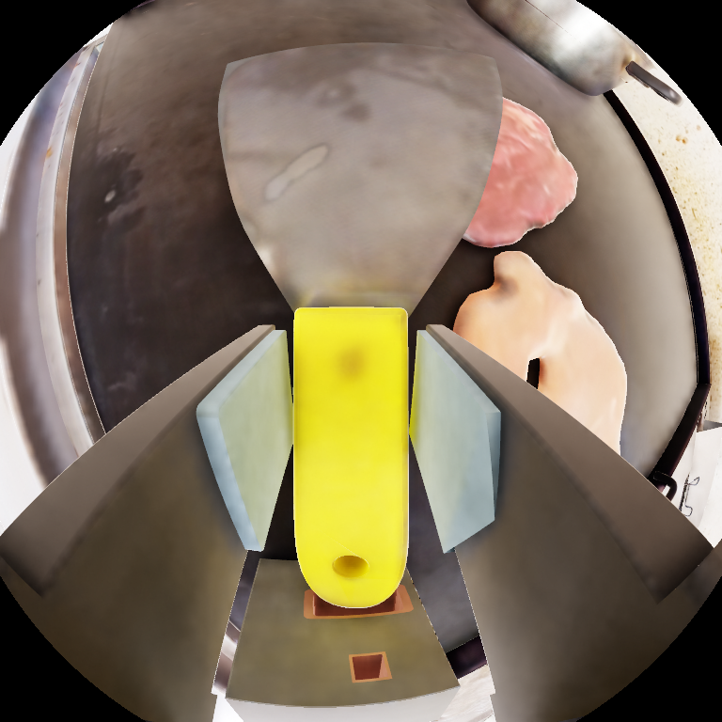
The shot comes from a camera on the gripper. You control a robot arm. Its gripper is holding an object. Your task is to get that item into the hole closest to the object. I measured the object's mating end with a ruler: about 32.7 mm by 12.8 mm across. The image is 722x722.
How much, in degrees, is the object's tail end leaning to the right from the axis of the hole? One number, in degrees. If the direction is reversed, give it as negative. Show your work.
Leading end at x=353, y=596
50 mm back along its center line: x=352, y=492
If it were straight, that would be at x=355, y=483
The difference has a component of 2.5 px to the left
At about 3.49 px/mm, that's 2.5 / 3.49 = 0.7 mm
Its tail end leans asin(0.7 / 50) = 1° that way, so its leading end points to the right
Final answer: -1
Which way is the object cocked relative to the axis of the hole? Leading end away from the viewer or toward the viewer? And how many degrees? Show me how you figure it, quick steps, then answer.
If it were straight, the object would be seen about 43° from end-on
It's seen about 36° from end-on
Its tail end leans 43 - 36 = 7° toward the viewer, so its leading end points away from the viewer
Final answer: 7° away
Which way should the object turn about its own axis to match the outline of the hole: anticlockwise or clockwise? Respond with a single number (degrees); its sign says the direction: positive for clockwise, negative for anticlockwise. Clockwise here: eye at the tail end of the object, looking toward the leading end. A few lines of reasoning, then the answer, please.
Across its leading end, its midline runs from x=335, y=595 to x=371, y=597
Matched to the hole, that would run from x=334, y=597 to x=371, y=595
So it's rolled about 10° clockwise
Final answer: -10
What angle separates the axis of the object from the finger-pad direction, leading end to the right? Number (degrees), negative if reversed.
0
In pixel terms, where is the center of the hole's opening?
x=357, y=602
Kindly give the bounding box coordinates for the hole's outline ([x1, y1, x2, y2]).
[312, 587, 404, 616]
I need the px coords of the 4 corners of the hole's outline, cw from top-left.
x=313, y=591, x=396, y=587, x=404, y=609, x=312, y=616
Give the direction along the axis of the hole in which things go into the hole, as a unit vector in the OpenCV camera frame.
[-0.02, 1.00, 0.01]
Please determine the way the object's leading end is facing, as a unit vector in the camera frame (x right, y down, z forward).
[-0.01, 0.99, 0.13]
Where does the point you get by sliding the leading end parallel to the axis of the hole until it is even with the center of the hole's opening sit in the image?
x=353, y=603
